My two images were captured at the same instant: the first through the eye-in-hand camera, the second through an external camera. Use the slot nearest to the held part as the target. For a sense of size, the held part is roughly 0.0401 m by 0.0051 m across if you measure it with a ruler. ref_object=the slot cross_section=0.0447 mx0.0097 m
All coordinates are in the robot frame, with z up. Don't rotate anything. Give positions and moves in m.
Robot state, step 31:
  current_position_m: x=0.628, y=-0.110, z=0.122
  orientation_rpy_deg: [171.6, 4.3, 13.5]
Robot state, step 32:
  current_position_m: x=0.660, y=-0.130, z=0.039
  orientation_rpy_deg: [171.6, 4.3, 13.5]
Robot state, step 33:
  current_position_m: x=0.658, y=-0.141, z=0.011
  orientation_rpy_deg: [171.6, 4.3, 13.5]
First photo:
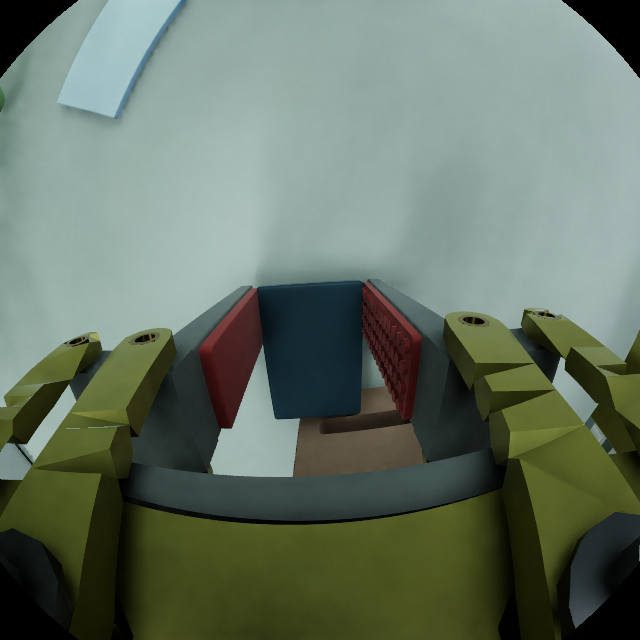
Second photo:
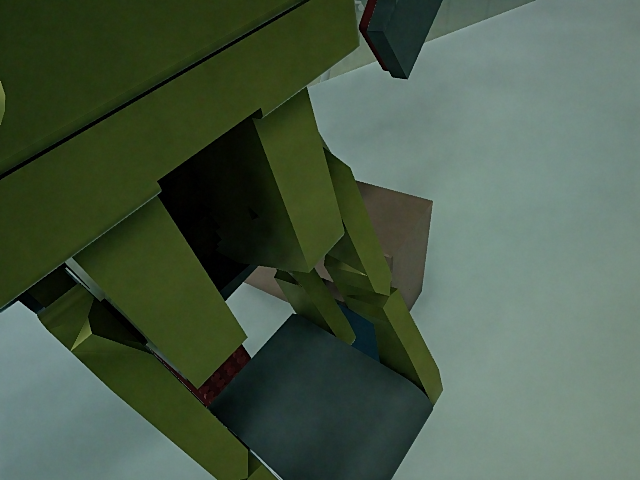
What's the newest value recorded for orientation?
[171.6, 4.3, 13.5]

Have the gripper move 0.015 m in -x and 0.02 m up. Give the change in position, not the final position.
x=-0.015, y=0.000, z=0.020

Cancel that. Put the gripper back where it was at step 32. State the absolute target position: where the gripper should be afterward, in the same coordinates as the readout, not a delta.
x=0.660, y=-0.130, z=0.039
